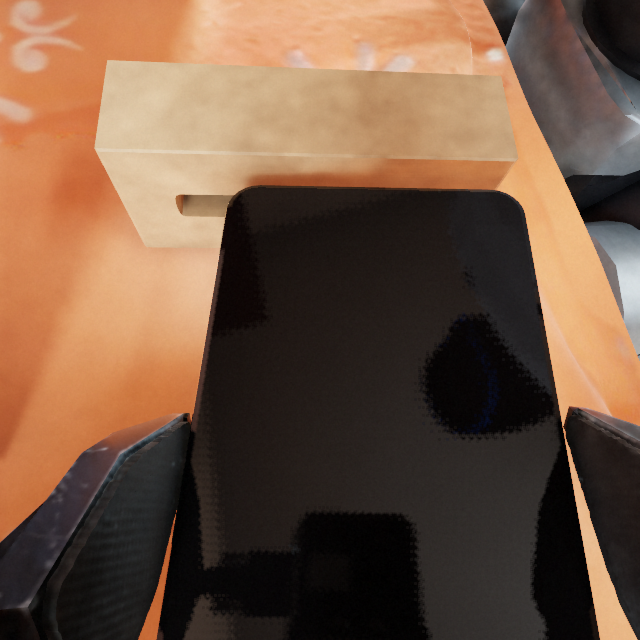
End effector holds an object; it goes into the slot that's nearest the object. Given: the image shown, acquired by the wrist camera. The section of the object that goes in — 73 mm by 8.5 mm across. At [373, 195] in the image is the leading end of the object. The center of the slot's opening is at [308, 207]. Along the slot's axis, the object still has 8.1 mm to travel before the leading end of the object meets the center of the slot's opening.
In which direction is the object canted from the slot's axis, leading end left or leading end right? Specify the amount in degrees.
right, 4°

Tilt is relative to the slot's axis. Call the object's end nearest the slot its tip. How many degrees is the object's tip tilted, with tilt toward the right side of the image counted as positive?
4°

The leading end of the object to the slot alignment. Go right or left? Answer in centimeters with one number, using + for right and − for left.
-1.8

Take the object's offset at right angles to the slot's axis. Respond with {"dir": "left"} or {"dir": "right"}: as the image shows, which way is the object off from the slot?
{"dir": "right"}

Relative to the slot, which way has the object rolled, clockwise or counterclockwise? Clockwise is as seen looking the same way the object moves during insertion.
counterclockwise

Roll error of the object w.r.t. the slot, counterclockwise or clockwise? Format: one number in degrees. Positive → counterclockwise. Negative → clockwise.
6

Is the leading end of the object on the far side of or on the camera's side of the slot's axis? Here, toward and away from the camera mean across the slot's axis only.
camera's side

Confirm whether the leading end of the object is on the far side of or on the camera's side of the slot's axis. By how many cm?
camera's side, 1.6 cm

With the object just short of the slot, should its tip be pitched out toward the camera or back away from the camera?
Out toward the camera

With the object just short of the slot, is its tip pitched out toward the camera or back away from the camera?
Back away from the camera

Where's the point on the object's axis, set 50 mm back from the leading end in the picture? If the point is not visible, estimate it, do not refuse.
[373, 381]

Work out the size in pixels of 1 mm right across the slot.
3.4

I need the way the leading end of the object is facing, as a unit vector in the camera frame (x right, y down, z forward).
[0.05, -0.90, 0.44]

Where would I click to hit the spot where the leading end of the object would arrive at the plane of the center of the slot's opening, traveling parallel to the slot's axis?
[370, 168]

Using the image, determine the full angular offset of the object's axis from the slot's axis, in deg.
8°
